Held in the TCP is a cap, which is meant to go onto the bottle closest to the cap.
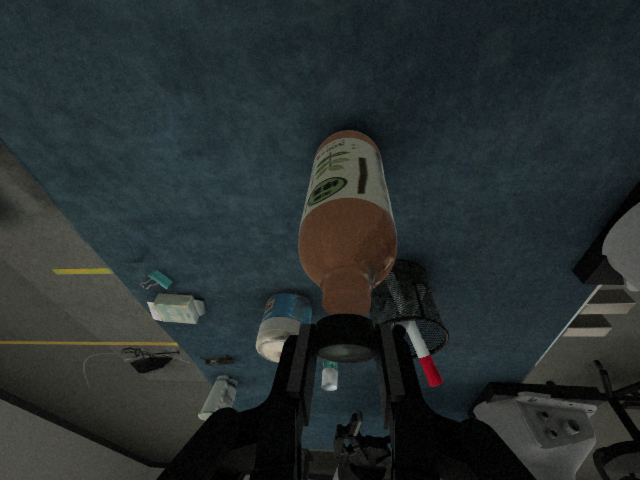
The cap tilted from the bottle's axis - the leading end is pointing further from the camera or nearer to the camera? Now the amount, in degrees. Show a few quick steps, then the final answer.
If it were straight, the cap would be seen about 57° from end-on
It's seen about 66° from end-on
Its rear end leans 66 - 57 = 9° further from the camera, so its leading end points nearer to the camera
Final answer: 9 degrees nearer
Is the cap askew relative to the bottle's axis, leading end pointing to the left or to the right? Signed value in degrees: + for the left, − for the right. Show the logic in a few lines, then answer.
Leading end at (345, 325)
10 mm back along its center line: (345, 345)
If it were straight, that would be at (345, 343)
The difference has a component of 0.1 px to the left
At about 2.09 px/mm, that's 0.1 / 2.09 = 0.0 mm
Its rear end leans asin(0.0 / 10) = 0° that way
Final answer: 0
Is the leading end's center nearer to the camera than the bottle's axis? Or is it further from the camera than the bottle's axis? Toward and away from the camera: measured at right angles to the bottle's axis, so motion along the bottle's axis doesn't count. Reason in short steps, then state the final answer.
Leading end at (345, 325), bottle at (346, 305)
Gap along the axis ≈ 10.3 mm
Pushed straight on, it lands at (345, 308)
Its miss has a component of 3.3 px further from the camera
Scale that way ≈ 1.15 px/mm
Offset = 3.3 / 1.15 = 2.9 mm
Final answer: further
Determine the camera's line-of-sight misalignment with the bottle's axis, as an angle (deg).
53
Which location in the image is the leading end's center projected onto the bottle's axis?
(346, 322)
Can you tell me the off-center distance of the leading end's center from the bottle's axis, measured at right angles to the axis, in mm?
2.9
